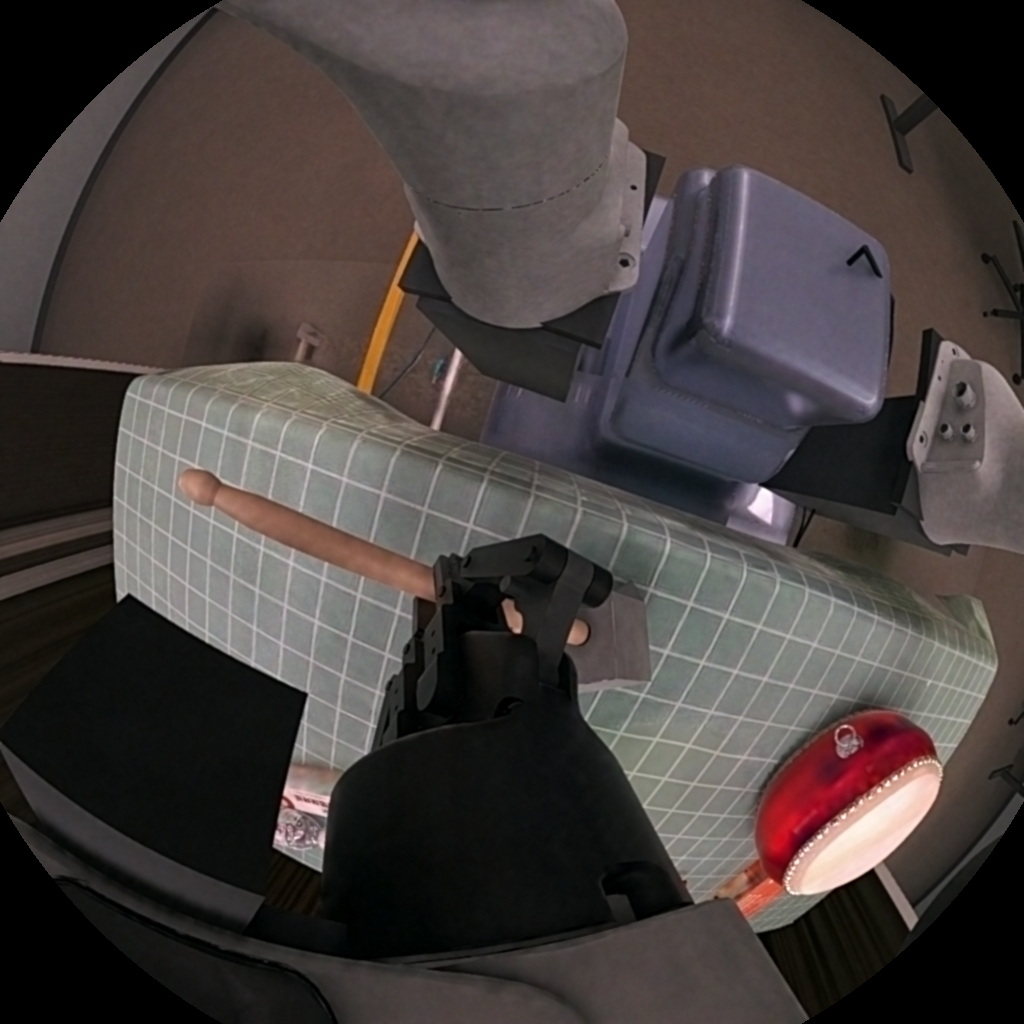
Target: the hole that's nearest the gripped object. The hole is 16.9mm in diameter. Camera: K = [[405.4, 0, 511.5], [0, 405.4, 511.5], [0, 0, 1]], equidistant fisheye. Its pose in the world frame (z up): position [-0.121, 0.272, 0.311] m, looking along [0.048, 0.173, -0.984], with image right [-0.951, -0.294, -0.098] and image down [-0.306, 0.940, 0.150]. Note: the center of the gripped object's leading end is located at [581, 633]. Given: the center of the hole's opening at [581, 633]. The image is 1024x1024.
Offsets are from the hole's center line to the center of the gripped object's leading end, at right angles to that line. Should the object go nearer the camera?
No

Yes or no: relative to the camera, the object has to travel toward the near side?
No

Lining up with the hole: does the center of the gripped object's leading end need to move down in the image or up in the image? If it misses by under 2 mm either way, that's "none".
none

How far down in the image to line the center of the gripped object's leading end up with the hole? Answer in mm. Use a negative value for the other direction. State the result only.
0

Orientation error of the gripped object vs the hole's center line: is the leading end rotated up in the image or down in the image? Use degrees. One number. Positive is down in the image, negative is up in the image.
3.0

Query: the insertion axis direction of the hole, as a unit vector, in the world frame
[-0.83, 0.17, -0.53]

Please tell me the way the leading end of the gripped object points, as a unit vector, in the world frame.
[-0.82, 0.23, -0.52]

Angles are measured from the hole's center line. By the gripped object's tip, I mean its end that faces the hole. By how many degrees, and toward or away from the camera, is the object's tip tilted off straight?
1.5 degrees, away from the camera.

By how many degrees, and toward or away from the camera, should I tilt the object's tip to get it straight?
1.5 degrees, toward the camera.

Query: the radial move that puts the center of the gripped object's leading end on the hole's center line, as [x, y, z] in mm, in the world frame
[1.0, 0.5, -1.4]
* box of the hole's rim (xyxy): [572, 620, 590, 646]
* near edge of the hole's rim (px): [590, 635]
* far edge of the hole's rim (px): [572, 631]
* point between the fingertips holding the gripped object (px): [445, 590]
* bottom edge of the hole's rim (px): [578, 645]
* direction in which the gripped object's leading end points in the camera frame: [0.76, 0.39, 0.52]
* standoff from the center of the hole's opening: 2 mm
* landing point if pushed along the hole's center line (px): [583, 634]
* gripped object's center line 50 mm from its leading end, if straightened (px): [520, 619]
